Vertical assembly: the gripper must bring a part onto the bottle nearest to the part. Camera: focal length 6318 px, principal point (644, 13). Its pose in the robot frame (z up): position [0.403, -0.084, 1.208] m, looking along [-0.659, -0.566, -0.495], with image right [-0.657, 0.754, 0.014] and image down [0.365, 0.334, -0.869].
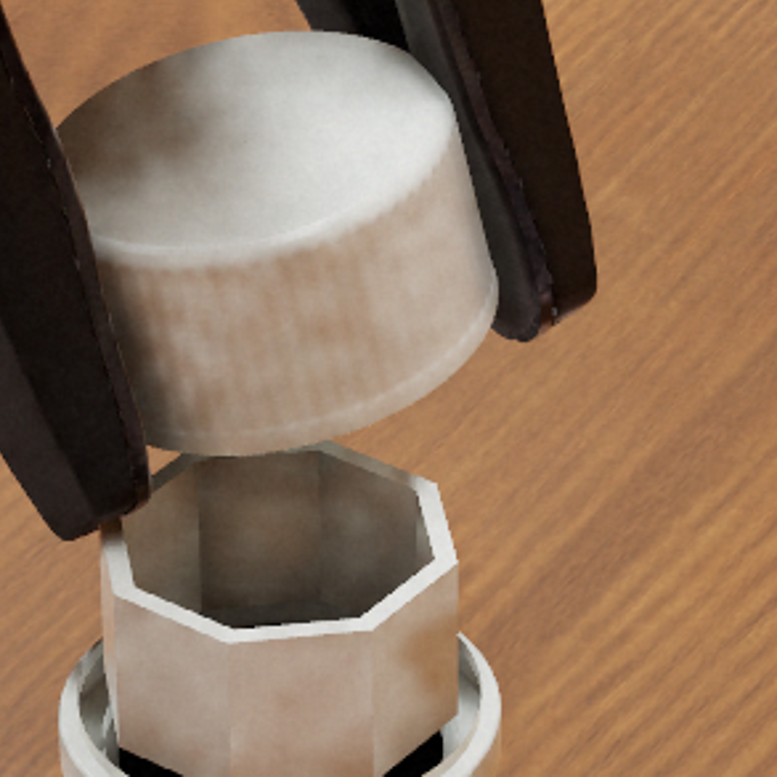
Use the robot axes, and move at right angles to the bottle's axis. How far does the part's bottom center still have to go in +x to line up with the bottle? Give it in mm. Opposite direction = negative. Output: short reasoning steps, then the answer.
Move right ≈ -0.7 mm, along [-0.70, 0.71, 0.00]
Move away from the camera ≈ -15.8 mm, along [-0.71, -0.70, 0.00]
x: -0.7 × -0.7 + -15.8 × -0.71 = 11.7 mm
Answer: 11.7

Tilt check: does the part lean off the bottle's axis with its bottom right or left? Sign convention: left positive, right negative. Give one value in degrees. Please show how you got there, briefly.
Bottom at (284, 330)
10 mm back along its center line: (254, 207)
If it were straight, that would be at (282, 204)
The difference has a component of 27.4 px left
At about 14.89 px/mm, that's 27.4 / 14.89 = 1.8 mm
Its top leans asin(1.8 / 10) = 10° that way, so its bottom points right
Answer: -10

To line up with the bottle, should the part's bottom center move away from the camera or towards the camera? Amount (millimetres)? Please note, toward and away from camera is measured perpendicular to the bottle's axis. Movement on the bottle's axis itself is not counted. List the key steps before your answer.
Bottom at (284, 330), bottle at (277, 538)
Gap along the axis ≈ 6.2 mm
Pushed straight on, it lands at (285, 406)
Its miss has a component of 131.0 px away from the camera
Scale that way ≈ 8.26 px/mm
Offset = 131.0 / 8.26 = 15.9 mm
Answer: 15.9 mm towards

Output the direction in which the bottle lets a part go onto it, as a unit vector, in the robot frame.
[0.00, 0.00, -1.00]

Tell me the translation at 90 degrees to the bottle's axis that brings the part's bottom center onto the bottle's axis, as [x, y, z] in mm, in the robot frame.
[11.8, 10.6, 0.0]

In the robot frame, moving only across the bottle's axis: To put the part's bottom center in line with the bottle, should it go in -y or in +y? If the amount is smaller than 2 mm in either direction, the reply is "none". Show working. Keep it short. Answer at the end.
Move right ≈ -0.7 mm, along [-0.70, 0.71, 0.00]
Move away from the camera ≈ -15.8 mm, along [-0.71, -0.70, 0.00]
y: -0.7 × 0.71 + -15.8 × -0.7 = 10.6 mm
Answer: +y

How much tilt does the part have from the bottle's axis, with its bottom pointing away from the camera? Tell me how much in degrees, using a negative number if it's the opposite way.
0
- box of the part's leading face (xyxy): [71, 209, 499, 457]
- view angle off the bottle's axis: 56°
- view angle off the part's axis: 58°
